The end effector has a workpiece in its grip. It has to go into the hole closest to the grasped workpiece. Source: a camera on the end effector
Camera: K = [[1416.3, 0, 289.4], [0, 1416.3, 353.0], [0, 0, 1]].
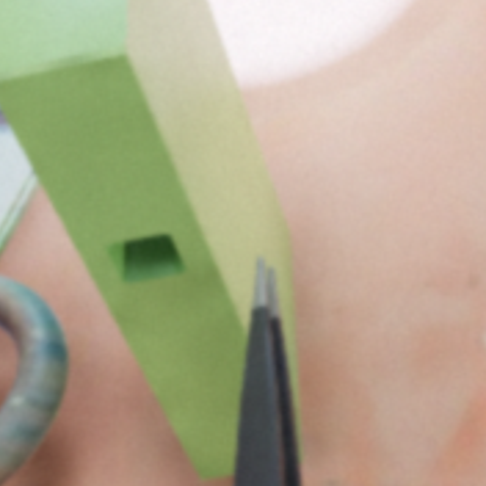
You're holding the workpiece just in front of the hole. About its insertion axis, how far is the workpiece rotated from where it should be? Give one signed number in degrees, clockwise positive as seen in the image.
-18.6°
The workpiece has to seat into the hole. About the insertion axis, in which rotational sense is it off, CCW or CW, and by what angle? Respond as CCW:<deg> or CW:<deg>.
CCW:18.6
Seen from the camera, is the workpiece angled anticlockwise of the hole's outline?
Yes
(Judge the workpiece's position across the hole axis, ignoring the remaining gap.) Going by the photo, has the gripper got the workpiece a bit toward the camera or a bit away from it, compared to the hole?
A bit toward the camera, 2.2 mm.
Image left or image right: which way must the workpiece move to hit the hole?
Image left
